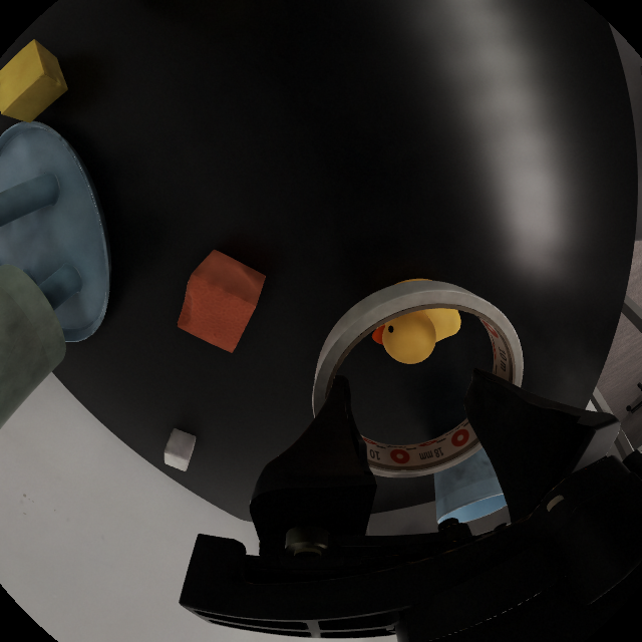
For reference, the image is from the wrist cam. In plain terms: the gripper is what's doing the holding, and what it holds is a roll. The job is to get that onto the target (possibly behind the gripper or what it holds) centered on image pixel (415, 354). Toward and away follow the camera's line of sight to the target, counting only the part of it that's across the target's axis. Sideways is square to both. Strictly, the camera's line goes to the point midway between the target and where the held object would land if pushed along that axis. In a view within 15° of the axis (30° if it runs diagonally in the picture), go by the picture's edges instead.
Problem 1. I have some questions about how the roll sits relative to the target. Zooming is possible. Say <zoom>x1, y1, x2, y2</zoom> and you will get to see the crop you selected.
<zoom>230, 190, 510, 470</zoom>
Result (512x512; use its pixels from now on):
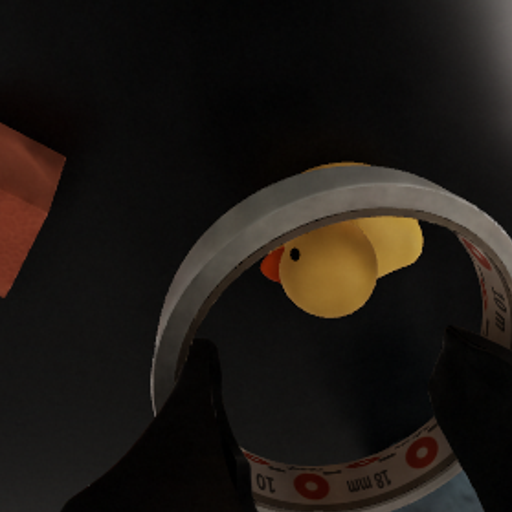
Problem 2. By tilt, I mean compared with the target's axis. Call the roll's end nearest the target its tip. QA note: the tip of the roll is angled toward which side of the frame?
Left
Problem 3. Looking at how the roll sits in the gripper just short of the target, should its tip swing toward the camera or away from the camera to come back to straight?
Its tip should swing 16° toward the camera.
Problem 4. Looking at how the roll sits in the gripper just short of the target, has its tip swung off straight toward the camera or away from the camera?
Its tip has swung 16° away from the camera.
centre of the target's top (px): x=340, y=300
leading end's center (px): x=342, y=348
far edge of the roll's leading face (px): x=381, y=466
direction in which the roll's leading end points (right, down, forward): [0.06, -0.32, 0.95]
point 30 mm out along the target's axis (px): x=369, y=387
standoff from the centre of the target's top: 16.9 mm
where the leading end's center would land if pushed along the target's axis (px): x=327, y=302
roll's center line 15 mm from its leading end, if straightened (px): x=356, y=396
